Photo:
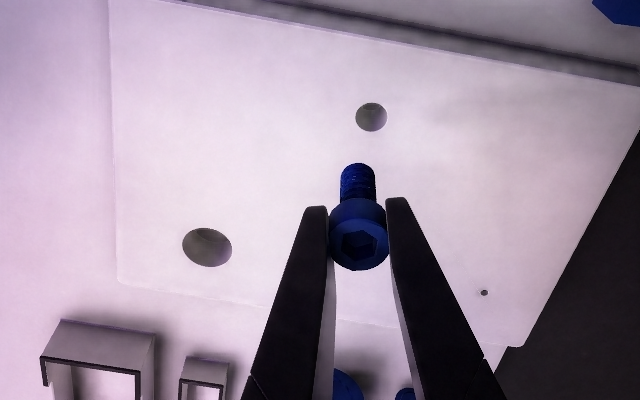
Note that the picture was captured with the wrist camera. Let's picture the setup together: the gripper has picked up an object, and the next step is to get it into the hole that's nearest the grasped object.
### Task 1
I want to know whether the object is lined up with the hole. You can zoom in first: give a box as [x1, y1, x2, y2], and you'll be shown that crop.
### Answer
[180, 50, 460, 330]
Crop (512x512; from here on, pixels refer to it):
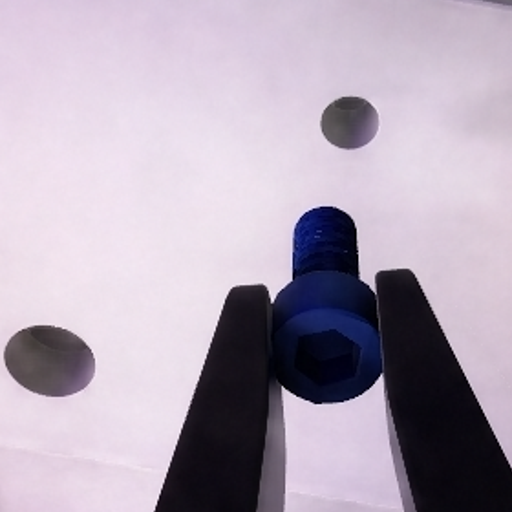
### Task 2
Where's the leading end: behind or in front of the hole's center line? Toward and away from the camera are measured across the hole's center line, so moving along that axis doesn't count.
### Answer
In front
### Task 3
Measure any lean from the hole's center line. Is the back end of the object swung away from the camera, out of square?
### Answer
No
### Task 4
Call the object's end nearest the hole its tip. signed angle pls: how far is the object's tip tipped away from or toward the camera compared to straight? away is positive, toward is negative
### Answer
+4°
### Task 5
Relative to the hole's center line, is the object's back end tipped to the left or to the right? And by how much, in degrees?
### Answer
Right, 1°
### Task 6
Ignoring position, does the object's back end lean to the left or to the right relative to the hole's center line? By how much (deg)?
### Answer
Right, 1°
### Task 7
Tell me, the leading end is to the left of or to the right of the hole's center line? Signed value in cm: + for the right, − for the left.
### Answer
-0.38
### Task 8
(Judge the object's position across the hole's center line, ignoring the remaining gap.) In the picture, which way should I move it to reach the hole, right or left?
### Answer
right
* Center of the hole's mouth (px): [350, 123]
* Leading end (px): [325, 232]
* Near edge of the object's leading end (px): [324, 203]
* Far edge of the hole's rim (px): [350, 149]
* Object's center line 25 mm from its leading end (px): [326, 340]
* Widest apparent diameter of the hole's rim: 57 px
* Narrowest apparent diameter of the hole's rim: 51 px
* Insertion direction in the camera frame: [0.05, -0.57, 0.82]
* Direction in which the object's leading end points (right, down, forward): [0.05, -0.51, 0.86]
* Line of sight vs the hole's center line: 27°
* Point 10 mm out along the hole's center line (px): [351, 153]
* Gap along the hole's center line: 3.57 cm
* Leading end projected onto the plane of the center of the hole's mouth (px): [325, 109]
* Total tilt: 4°
